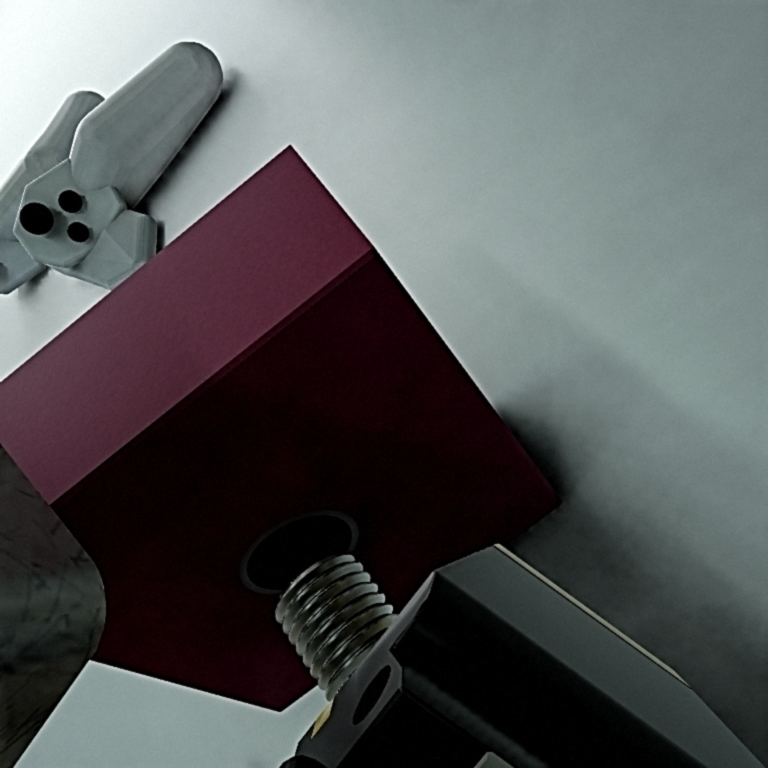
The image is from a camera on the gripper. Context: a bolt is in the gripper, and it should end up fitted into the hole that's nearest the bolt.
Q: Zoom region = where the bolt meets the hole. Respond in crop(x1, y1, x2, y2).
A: crop(170, 510, 420, 760)
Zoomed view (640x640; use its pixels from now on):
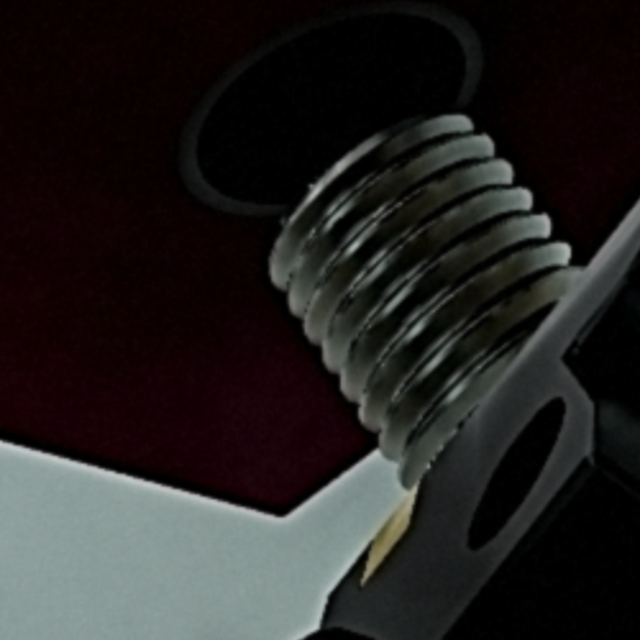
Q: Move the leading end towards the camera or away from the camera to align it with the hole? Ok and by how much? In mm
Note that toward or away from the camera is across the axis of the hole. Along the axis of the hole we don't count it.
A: towards, 3 mm
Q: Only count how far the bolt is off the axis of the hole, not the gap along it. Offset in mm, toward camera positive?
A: -3 mm
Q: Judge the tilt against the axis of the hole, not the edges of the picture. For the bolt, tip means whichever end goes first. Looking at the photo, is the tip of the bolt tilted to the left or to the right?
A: To the left.
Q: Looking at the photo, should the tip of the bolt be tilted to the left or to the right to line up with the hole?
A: To the right.
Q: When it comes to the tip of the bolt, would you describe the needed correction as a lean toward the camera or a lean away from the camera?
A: Away
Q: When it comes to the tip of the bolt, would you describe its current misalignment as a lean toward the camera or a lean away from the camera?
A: Toward
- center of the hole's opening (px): (334, 112)
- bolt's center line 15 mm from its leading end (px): (476, 348)
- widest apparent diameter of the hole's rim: 289 px
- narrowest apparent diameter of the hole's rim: 158 px
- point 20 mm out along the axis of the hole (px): (430, 332)
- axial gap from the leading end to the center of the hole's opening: 6 mm
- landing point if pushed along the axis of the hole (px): (340, 129)
